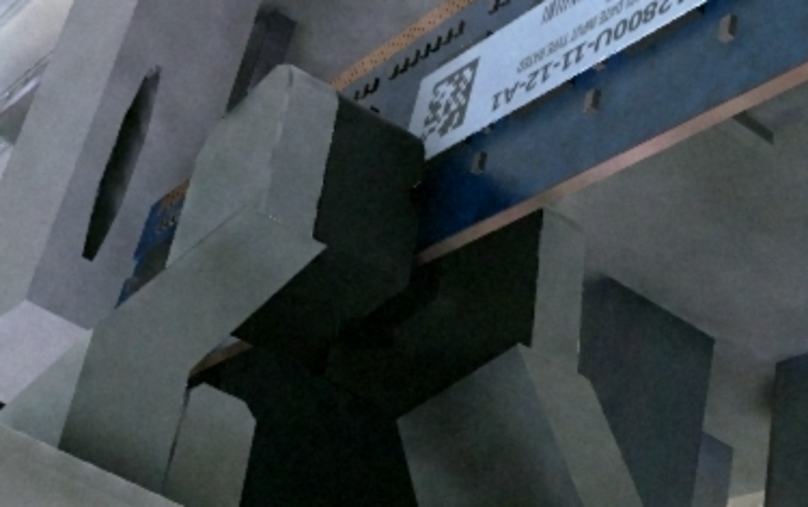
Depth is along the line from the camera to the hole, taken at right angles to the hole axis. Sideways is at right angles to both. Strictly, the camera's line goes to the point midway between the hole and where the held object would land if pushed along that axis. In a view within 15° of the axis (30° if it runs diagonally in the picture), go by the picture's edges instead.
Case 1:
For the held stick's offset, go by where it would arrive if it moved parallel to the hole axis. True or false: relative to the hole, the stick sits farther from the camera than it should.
False

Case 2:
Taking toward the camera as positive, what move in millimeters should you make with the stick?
-15 mm

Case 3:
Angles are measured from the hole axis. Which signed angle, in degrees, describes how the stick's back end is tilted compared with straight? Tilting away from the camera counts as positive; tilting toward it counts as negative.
-3°

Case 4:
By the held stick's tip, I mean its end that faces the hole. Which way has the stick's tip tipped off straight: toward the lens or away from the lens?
Away from the lens, by 3°.

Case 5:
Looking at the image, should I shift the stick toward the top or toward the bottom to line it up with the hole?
Shift it toward the top of the image.

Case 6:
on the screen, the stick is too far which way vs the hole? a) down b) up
a
